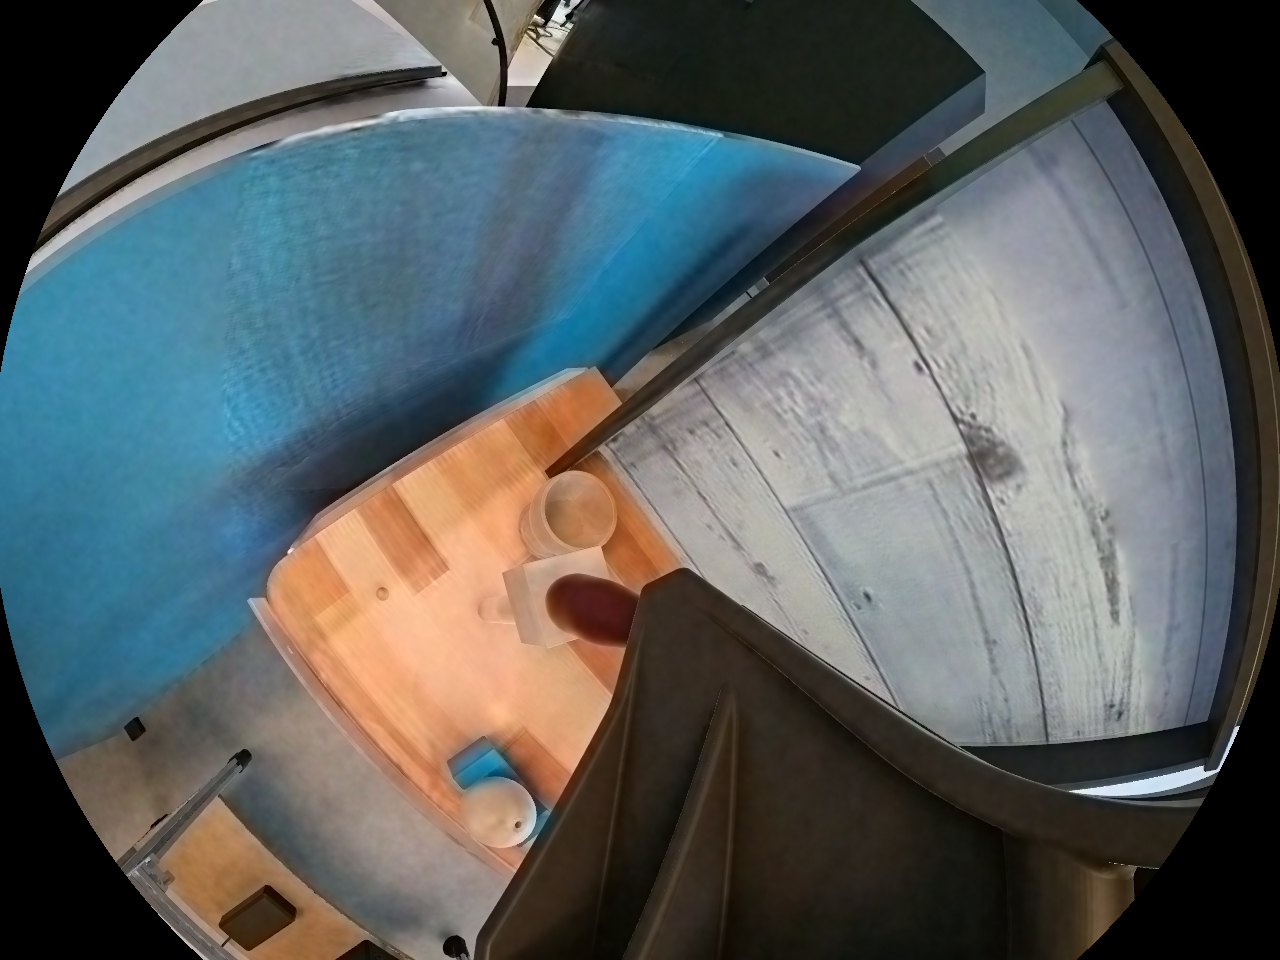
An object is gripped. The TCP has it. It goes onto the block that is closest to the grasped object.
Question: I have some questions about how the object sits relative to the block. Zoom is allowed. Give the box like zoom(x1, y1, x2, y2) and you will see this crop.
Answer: zoom(420, 480, 640, 700)
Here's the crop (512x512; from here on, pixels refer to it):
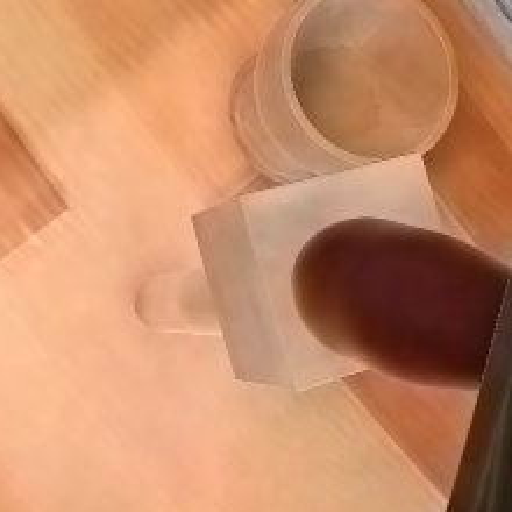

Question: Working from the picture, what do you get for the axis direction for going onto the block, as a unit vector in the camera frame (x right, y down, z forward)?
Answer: [-0.51, 0.28, 0.82]

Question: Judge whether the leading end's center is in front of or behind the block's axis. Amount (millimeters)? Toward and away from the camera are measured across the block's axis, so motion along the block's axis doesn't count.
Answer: In front, 4.4 mm

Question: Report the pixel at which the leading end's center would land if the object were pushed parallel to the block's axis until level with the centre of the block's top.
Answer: [332, 281]

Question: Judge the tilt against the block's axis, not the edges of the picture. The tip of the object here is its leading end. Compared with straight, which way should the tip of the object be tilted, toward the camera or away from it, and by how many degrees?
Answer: Away from the camera, 4°

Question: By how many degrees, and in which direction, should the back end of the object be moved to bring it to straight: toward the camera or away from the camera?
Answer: 4°, toward the camera

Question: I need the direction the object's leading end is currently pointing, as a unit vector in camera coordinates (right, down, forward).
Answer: [-0.58, 0.08, 0.81]

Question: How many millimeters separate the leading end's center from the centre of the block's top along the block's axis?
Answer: 3.7 mm

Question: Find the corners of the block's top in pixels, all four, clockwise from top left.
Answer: [238, 193], [422, 149], [474, 332], [295, 393]

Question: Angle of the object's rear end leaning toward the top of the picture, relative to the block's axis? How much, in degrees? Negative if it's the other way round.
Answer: -12

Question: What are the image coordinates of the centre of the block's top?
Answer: [360, 267]

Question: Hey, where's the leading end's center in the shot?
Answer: [342, 280]
